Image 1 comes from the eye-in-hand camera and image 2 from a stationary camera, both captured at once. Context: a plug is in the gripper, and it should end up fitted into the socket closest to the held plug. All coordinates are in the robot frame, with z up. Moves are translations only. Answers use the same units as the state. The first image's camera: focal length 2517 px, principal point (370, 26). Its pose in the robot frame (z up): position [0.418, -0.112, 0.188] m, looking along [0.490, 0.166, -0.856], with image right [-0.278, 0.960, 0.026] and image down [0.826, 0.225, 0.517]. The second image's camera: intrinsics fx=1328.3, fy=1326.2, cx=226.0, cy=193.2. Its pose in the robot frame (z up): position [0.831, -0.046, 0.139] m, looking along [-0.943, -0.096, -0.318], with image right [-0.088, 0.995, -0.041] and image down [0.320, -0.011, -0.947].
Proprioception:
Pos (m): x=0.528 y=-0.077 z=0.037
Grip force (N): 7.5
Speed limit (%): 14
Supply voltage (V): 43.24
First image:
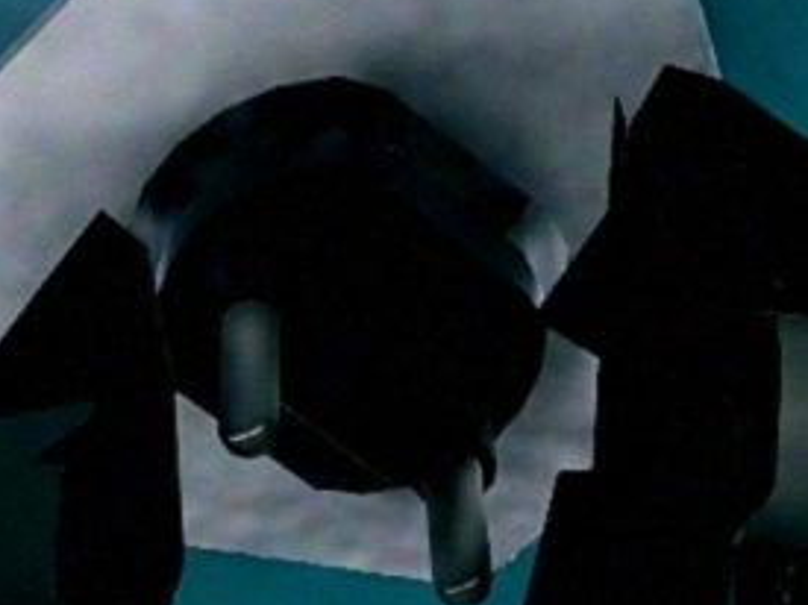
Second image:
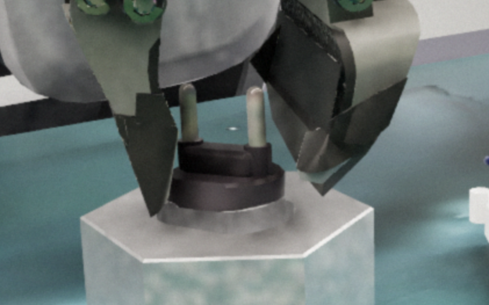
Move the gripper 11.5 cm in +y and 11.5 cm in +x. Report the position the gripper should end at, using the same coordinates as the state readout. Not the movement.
x=0.643 y=0.038 z=0.037
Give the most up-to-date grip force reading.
7.5 N
